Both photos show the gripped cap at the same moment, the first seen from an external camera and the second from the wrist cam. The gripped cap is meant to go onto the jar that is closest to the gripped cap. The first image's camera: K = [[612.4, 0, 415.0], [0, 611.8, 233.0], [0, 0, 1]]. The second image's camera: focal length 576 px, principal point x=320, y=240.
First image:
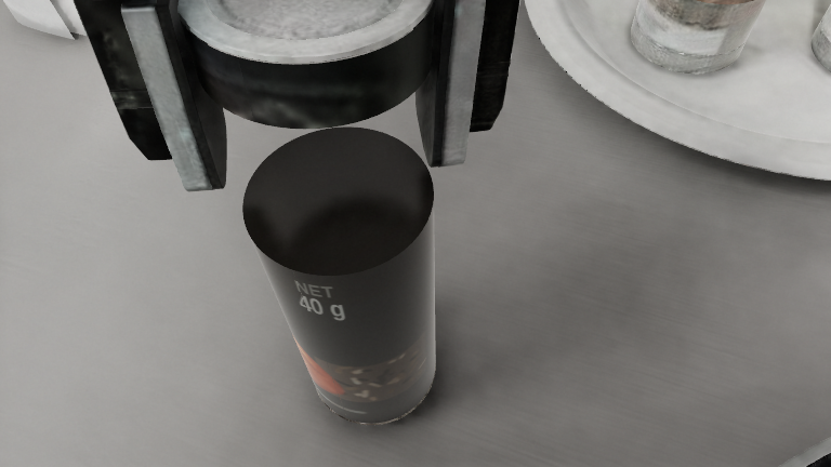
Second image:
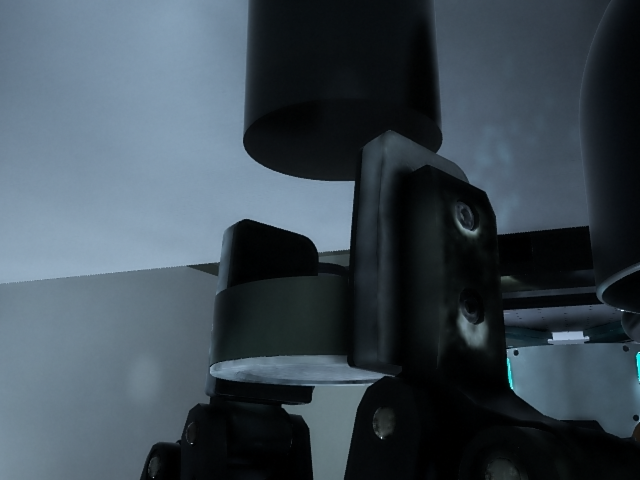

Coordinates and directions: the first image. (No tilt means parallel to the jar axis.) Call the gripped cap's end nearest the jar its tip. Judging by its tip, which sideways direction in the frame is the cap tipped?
Left
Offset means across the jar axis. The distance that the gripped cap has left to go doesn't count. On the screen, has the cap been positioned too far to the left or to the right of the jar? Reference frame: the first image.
It has been positioned too far to the right.
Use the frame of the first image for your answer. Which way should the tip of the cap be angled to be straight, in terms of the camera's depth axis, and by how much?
Away from the camera, 3°
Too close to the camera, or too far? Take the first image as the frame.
Too far.
